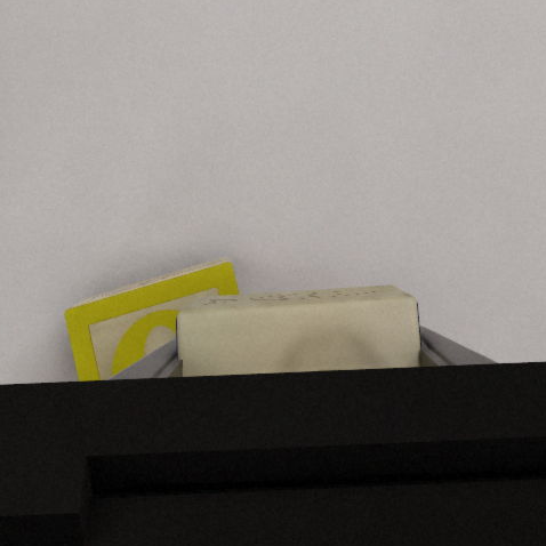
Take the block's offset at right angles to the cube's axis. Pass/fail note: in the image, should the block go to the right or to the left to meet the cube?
To the left

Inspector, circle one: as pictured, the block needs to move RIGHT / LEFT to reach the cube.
Left

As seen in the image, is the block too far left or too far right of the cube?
Too far right

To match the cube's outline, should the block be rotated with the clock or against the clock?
against

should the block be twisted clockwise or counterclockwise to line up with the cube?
counterclockwise

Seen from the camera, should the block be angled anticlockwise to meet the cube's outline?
Yes
